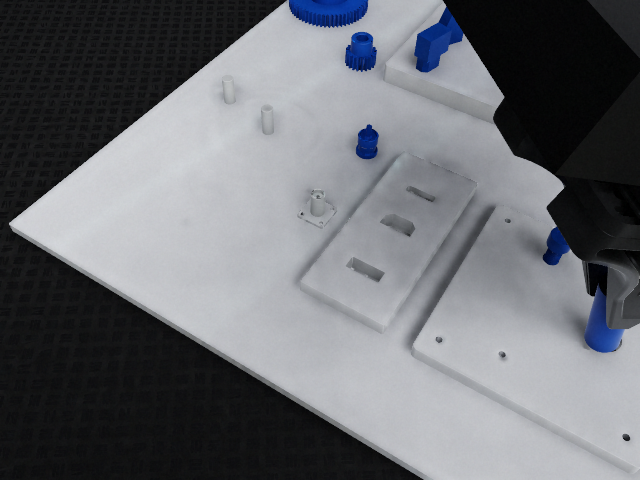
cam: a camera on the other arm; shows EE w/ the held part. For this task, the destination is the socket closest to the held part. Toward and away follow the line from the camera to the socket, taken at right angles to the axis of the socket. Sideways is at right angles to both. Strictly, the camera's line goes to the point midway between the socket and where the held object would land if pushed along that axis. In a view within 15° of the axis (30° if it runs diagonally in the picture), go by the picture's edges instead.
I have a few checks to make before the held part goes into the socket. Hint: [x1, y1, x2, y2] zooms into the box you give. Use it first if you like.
[540, 280, 640, 380]
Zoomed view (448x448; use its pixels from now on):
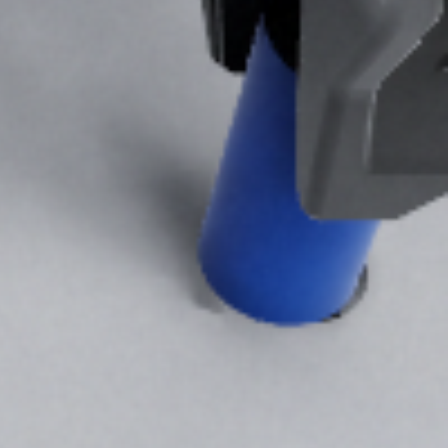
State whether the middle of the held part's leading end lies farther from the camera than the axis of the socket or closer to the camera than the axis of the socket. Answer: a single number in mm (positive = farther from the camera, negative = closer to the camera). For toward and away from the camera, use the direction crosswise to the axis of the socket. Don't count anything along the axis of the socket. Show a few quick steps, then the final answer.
Leading end at [277, 260], socket at [286, 252]
Gap along the axis ≈ 4.6 mm
Pushed straight in, it lands at [261, 281]
Its miss has a component of 38.1 px closer to the camera
Scale that way ≈ 7.3 px/mm
Offset = 38.1 / 7.3 = 5.2 mm
So: -5.2
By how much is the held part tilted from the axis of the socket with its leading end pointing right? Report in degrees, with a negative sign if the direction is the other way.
8
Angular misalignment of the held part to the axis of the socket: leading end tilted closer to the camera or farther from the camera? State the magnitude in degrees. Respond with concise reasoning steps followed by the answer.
If it were straight, the held part would be seen about 39° from end-on
It's seen about 29° from end-on
Its tail end leans 39 - 29 = 10° closer to the camera, so its leading end points farther from the camera
So: 10 deg farther
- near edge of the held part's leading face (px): [239, 315]
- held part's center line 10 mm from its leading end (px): [291, 216]
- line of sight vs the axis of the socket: 39 deg
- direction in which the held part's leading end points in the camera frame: [0.20, 0.58, 0.79]
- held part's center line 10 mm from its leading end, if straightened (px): [312, 210]
